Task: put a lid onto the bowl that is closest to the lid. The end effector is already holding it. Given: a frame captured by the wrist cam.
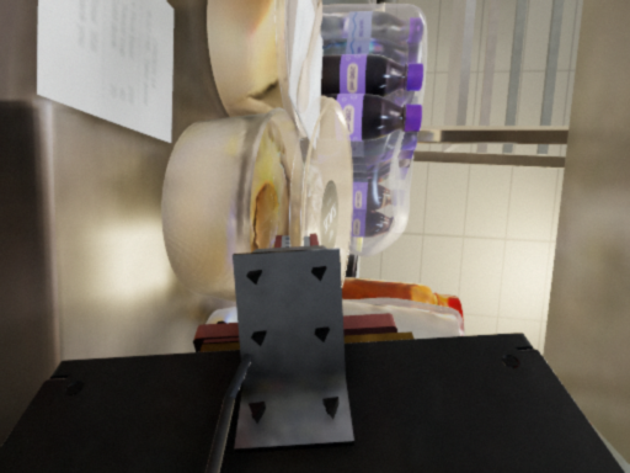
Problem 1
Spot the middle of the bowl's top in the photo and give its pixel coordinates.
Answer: [283, 212]

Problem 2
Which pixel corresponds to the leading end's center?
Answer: [325, 212]

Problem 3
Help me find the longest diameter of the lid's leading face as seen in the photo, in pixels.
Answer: 228

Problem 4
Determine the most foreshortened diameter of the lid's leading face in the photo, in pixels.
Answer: 57

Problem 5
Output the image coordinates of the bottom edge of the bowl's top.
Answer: [279, 310]

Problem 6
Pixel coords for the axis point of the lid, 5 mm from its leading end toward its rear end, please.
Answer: [332, 212]

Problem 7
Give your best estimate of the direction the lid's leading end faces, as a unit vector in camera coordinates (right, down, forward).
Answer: [-0.96, -0.06, 0.26]

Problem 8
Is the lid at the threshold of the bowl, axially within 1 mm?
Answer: no

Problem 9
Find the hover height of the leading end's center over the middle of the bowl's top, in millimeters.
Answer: 32.4

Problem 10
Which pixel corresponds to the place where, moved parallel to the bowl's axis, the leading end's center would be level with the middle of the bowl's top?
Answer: [279, 209]

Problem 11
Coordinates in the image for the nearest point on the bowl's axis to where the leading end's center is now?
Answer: [327, 214]

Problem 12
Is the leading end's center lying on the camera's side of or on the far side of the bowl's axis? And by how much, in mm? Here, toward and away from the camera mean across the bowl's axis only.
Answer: Hard to tell from this view: somewhere between 24.0 mm to the camera's side and 9.0 mm to the camera's side. A closer look or another angle would help.

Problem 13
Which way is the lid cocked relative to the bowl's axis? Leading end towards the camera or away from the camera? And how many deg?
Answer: 5° away

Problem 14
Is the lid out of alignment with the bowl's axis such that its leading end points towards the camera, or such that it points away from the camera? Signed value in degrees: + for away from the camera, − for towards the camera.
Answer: 5

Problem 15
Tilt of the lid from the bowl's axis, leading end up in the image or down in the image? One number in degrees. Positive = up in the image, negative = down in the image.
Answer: 0
